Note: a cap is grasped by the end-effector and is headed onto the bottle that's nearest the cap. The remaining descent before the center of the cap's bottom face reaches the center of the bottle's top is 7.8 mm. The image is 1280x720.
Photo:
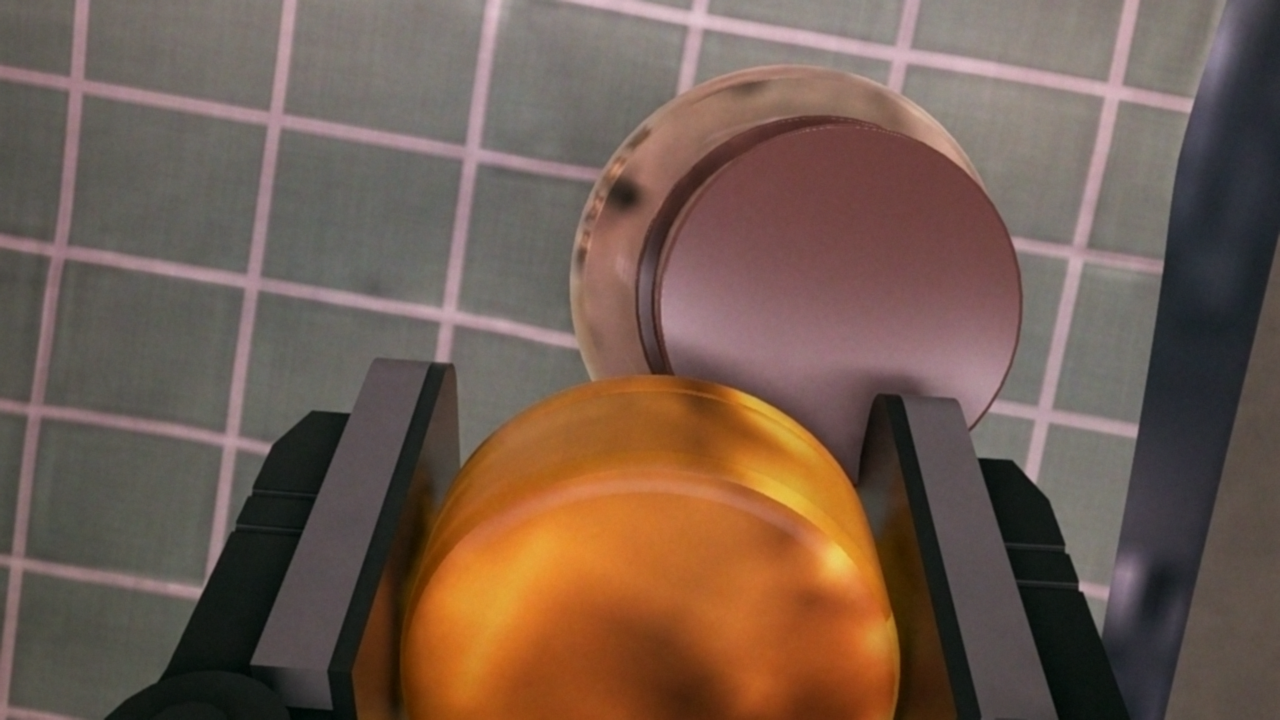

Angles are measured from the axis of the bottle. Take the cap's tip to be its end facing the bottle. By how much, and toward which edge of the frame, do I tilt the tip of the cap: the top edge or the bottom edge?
14° toward the bottom edge
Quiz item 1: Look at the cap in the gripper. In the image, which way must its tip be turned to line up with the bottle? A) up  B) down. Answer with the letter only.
B
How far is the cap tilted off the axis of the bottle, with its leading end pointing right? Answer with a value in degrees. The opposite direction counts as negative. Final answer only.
+1
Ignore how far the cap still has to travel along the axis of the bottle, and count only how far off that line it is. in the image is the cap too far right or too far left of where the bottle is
too far left
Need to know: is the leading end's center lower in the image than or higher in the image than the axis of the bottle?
Lower
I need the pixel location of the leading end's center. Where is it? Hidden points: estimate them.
[651, 579]
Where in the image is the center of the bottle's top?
[841, 310]
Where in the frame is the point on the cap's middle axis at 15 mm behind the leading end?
[648, 681]
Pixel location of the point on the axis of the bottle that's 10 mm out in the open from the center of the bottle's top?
[860, 319]
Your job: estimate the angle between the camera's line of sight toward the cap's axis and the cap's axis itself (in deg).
31 degrees
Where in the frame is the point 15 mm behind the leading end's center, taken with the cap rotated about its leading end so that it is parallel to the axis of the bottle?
[652, 638]
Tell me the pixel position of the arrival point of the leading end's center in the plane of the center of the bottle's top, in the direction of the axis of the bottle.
[651, 554]
